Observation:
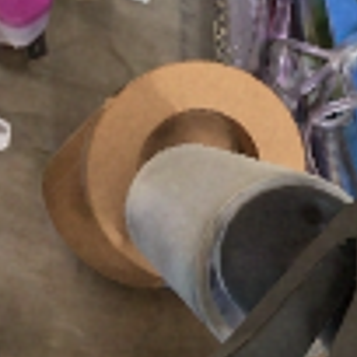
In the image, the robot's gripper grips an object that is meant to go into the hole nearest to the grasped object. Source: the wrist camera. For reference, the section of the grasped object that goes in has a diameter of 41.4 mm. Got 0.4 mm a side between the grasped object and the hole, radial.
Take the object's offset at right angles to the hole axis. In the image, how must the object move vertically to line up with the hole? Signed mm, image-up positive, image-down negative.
+10.8 mm

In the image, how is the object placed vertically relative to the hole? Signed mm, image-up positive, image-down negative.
-10.8 mm
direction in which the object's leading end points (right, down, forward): [-0.35, -0.09, 0.93]

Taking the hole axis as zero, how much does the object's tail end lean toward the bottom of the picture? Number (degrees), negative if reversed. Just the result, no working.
3.9

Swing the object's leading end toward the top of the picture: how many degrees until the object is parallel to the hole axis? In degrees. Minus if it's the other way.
-3.9
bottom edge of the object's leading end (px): [189, 271]
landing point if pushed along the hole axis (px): [183, 204]
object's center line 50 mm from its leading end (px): [233, 238]
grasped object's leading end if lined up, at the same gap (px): [207, 173]
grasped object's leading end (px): [189, 208]

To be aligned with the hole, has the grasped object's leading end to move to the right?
yes
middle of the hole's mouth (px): [200, 171]

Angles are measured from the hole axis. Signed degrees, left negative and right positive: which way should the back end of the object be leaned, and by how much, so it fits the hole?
-3.3°

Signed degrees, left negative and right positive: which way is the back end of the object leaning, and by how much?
+3.3°

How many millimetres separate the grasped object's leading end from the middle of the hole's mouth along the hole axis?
Unclear when looking along the axis: probably 0 to 18 mm. A look from the side would settle it.
